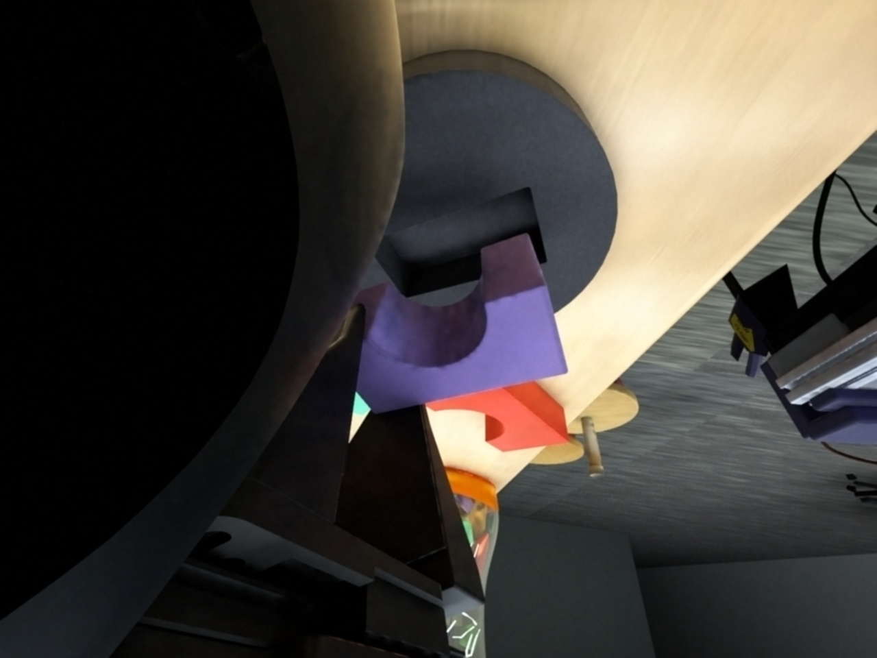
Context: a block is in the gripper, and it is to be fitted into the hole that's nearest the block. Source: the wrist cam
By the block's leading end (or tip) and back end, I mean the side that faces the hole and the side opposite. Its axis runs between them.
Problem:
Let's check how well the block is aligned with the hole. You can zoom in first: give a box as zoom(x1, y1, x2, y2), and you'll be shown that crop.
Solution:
zoom(350, 130, 650, 430)
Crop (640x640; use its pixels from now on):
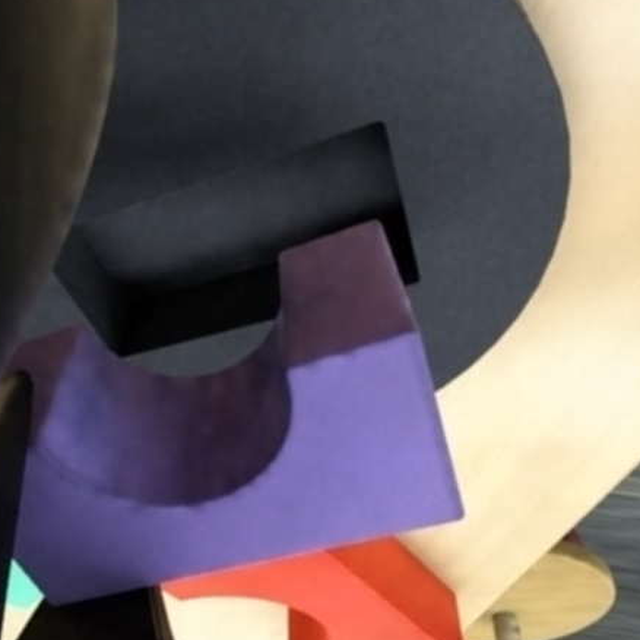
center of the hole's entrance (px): [225, 261]
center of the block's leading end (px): [212, 365]
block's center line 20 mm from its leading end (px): [205, 427]
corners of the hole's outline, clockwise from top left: [30, 241], [383, 118], [421, 282], [115, 359]
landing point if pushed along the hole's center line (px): [222, 261]
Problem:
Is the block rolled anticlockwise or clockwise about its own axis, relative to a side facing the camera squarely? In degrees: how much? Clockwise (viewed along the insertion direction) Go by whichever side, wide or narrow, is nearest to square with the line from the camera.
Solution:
anticlockwise, 26.5 deg
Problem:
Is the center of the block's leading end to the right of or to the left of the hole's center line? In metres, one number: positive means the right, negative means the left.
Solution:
-0.001
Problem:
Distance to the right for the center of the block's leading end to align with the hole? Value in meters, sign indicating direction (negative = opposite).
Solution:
0.001
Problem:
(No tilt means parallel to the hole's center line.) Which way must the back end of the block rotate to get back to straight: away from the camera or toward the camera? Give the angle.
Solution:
Away from the camera, 13.3°
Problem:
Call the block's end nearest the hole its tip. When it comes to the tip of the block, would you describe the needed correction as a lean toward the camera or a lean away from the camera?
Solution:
Toward
